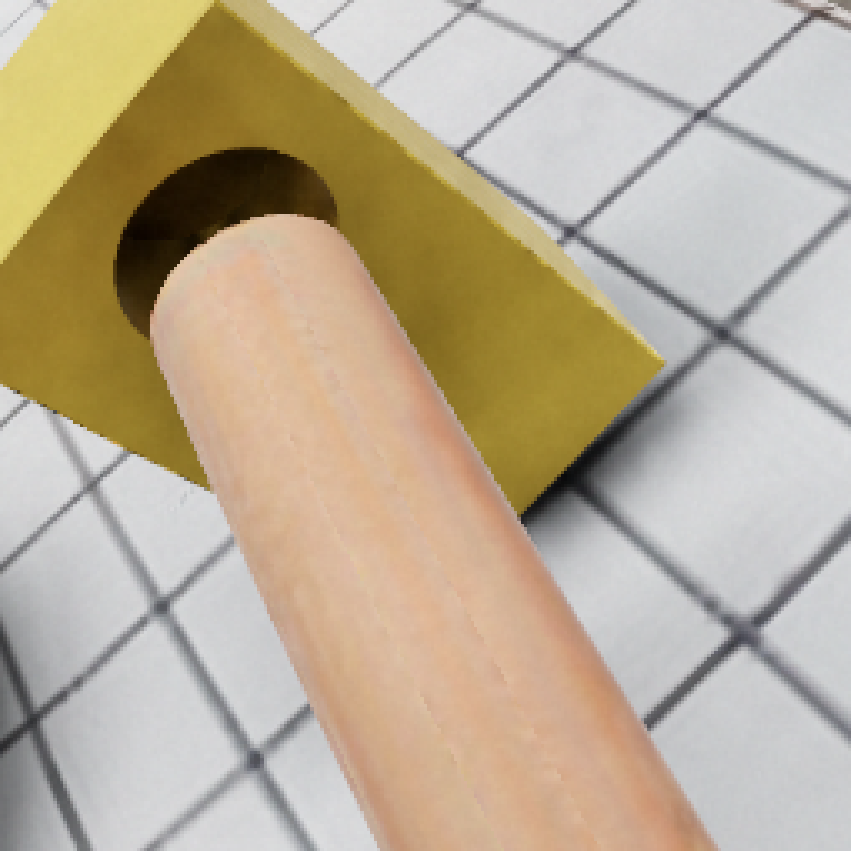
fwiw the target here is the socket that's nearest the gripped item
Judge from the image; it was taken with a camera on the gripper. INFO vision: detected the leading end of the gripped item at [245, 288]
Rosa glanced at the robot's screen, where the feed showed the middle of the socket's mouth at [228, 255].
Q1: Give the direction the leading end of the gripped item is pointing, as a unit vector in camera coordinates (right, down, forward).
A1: [-0.42, -0.70, 0.58]
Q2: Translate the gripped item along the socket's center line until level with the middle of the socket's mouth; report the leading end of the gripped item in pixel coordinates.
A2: [209, 219]
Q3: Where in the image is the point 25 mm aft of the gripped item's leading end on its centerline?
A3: [322, 438]
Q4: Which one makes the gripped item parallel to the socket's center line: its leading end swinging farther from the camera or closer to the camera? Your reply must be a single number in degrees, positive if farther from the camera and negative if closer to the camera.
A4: 13
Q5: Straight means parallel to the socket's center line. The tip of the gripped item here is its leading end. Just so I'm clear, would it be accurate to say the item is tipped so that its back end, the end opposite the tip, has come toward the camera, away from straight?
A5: No
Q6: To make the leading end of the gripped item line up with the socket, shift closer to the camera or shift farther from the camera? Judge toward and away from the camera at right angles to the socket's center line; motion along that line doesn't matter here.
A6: Farther
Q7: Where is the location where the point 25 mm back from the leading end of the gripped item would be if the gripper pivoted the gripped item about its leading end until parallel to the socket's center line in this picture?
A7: [308, 407]
